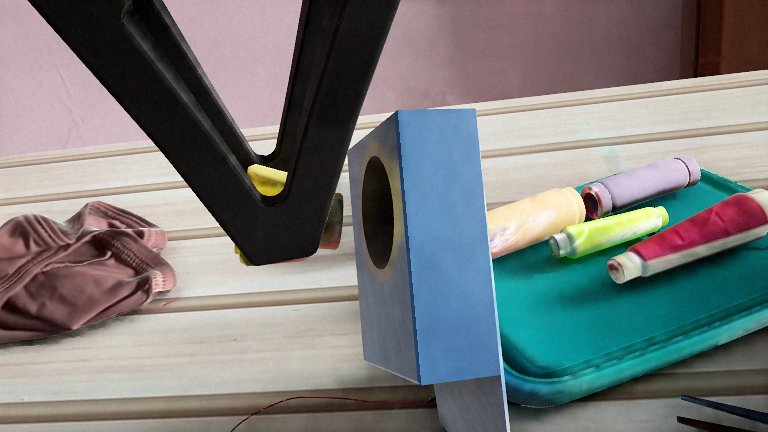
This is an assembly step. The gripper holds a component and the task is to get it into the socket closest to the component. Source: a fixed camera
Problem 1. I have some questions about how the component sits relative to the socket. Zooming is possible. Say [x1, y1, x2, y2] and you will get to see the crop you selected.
[230, 90, 460, 320]
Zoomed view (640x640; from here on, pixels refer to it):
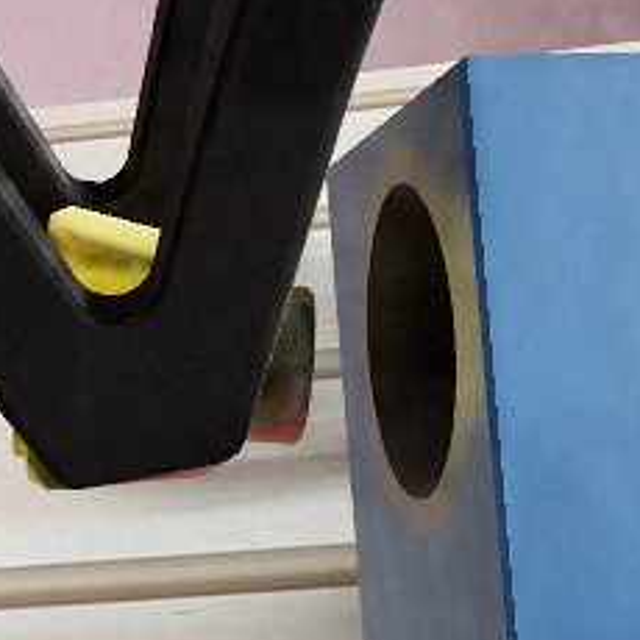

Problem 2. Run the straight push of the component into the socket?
Not yet. Tilt the component's back end 7° down in the image and 6° closer to the camera, pivoting on its leading end. Then guide it straight in.
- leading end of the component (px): (306, 367)
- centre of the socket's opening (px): (407, 343)
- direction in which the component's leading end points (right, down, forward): [0.98, 0.06, 0.17]
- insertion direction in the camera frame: [0.96, -0.06, 0.28]
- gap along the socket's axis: 8.5 mm
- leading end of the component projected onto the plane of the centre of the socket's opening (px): (403, 360)
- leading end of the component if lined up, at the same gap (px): (309, 349)
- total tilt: 10°
